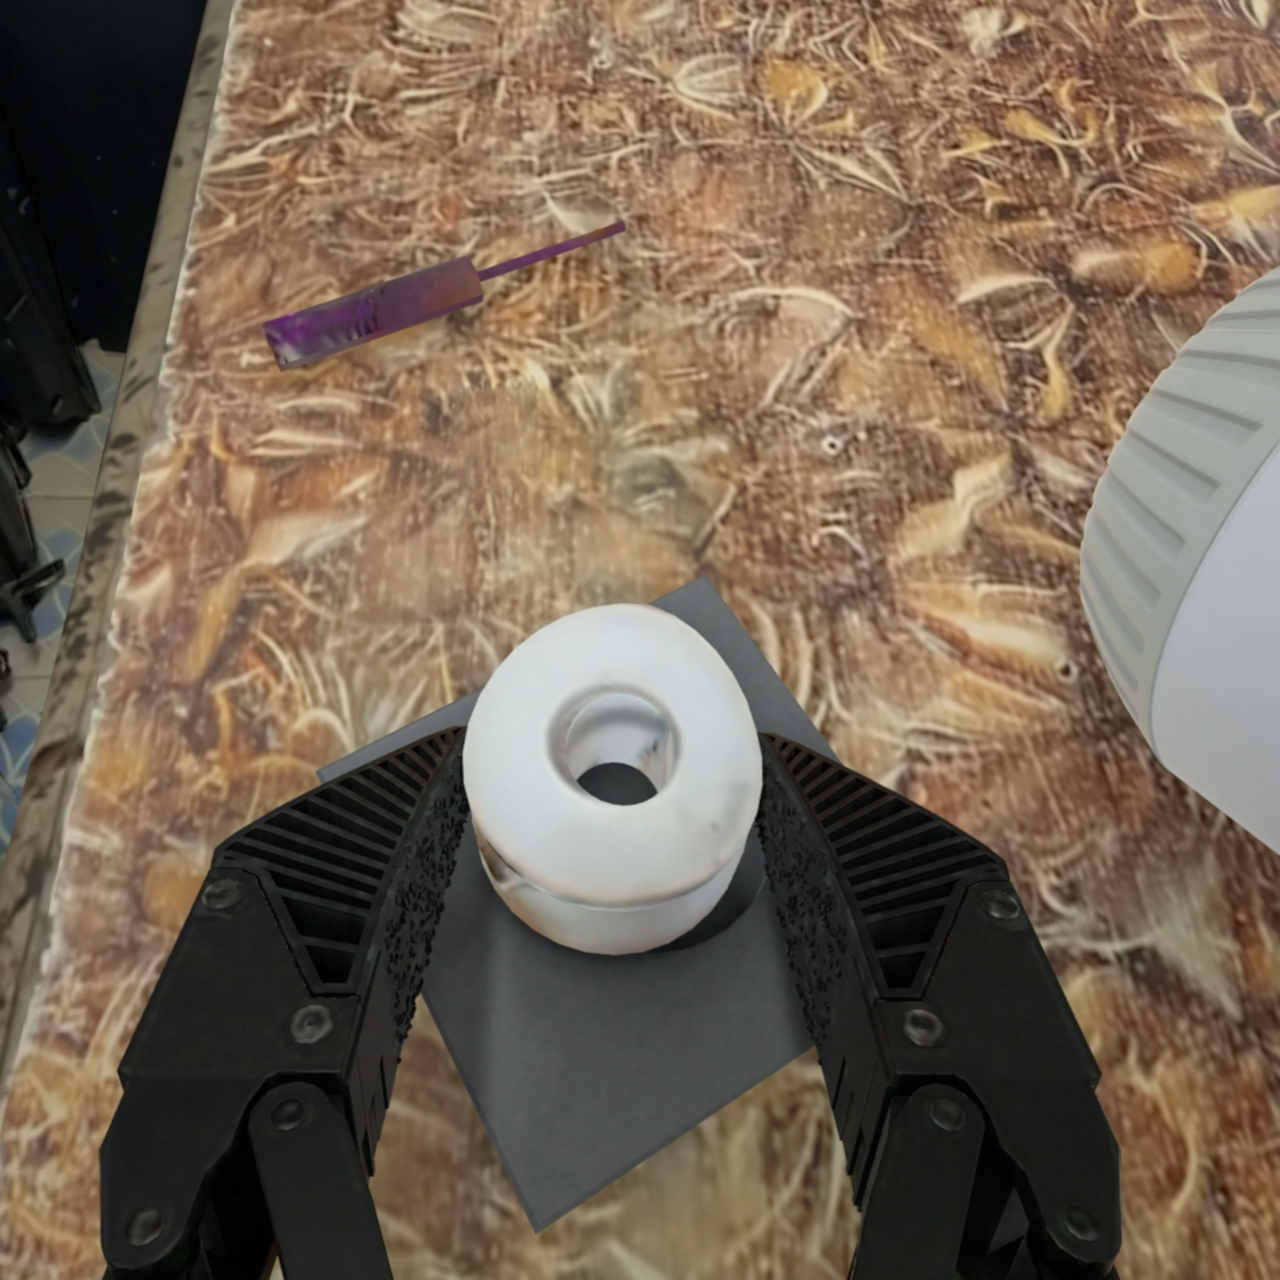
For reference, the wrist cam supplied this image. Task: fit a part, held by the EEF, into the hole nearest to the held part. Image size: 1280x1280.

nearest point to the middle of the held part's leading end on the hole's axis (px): [653, 799]
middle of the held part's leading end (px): [615, 808]
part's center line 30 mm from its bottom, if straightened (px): [617, 750]
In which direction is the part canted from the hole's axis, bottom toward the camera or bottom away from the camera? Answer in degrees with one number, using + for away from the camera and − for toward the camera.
-2
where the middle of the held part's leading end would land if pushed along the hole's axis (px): [614, 816]
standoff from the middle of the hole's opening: 5 mm
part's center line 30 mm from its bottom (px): [621, 744]
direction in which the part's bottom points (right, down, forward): [-0.06, 0.50, 0.87]
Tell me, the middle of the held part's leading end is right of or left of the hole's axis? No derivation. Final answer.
left
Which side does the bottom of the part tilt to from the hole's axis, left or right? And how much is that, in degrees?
left, 1°
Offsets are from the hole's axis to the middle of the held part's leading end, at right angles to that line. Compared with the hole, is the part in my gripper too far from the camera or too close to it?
It's too close to the camera.
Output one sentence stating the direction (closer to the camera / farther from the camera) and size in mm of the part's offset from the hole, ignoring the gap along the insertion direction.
The part is 2 mm closer to the camera.
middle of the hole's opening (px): [651, 808]
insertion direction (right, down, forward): [-0.04, 0.47, 0.88]
